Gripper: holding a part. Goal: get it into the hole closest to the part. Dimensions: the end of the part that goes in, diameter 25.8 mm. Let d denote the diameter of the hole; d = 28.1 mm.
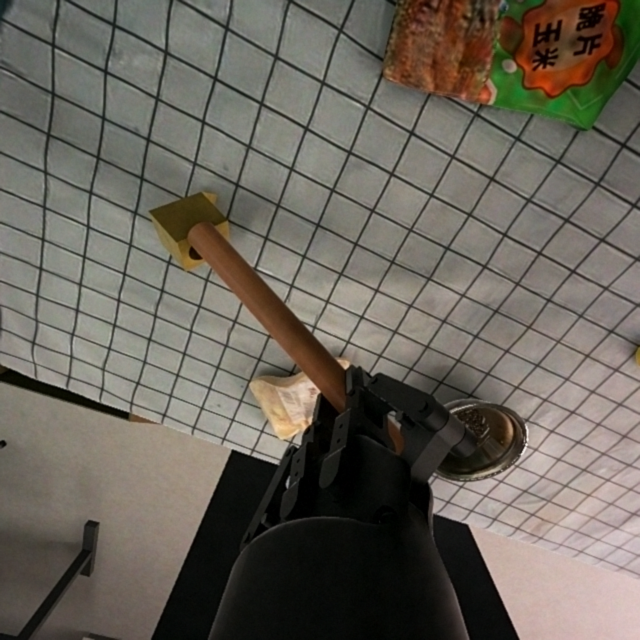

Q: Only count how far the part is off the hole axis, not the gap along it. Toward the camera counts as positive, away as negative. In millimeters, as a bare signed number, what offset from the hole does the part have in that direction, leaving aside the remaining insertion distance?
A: 17.9
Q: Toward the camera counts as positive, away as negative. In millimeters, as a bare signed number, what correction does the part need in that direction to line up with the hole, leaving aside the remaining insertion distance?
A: -17.9
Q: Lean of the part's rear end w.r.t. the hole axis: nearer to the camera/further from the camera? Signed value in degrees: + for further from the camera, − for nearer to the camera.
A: 0
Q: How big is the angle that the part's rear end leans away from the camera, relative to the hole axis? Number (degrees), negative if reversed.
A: 0
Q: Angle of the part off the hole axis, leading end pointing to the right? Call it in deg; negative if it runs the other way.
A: 0
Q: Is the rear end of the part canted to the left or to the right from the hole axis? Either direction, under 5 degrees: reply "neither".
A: neither
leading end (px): (201, 233)
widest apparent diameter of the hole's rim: 30 px
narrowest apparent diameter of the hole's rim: 19 px
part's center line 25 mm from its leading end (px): (218, 253)
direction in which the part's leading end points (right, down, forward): [-0.67, -0.72, 0.15]
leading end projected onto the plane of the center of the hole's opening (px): (201, 233)
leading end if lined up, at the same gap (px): (202, 248)
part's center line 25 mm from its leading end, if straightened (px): (218, 252)
